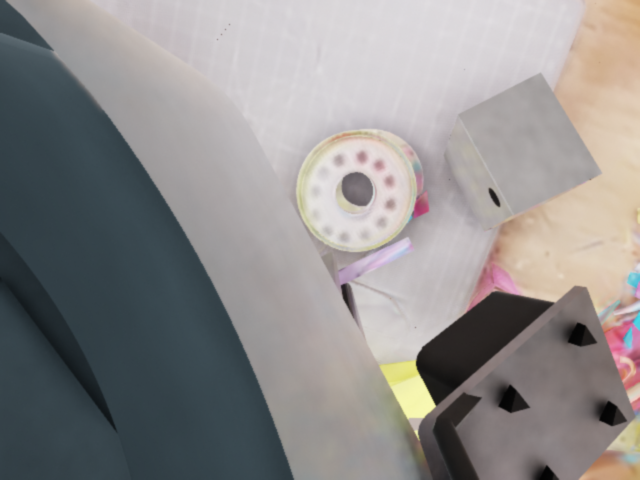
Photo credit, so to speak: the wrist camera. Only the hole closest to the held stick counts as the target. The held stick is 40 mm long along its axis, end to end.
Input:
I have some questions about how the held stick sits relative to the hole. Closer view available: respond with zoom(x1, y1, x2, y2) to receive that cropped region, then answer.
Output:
zoom(330, 60, 600, 330)
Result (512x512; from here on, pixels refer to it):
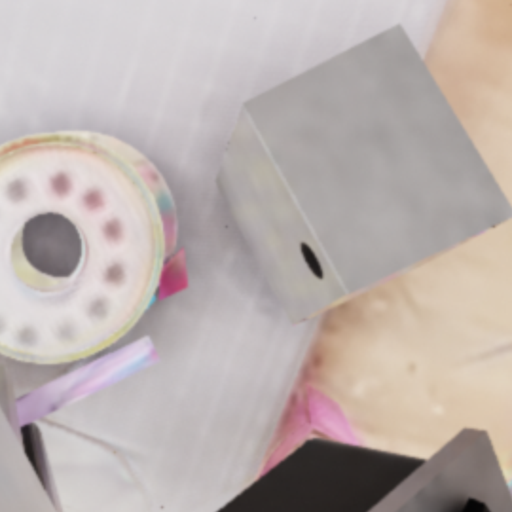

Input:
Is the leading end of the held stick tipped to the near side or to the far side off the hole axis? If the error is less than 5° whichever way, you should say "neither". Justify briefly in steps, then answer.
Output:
If it were straight, the held stick would be seen about 86° from end-on
It's seen about 87° from end-on
Its rear end leans 87 - 86 = 1° to the far side, so its leading end points to the near side
=> neither

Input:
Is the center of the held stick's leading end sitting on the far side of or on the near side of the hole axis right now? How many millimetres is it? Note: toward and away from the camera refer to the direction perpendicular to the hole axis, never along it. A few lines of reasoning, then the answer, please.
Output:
Leading end at (154,348), hole at (311,260)
Gap along the axis ≈ 36.6 mm
Pushed straight in, it lands at (322,268)
Its miss has a component of 6.4 px to the near side
Scale that way ≈ 1.45 px/mm
Offset = 6.4 / 1.45 = 4.4 mm
=> 4.4 mm to the near side

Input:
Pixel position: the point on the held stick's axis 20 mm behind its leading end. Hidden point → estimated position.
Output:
(66,390)

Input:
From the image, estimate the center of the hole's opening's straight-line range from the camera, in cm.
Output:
17.9 cm
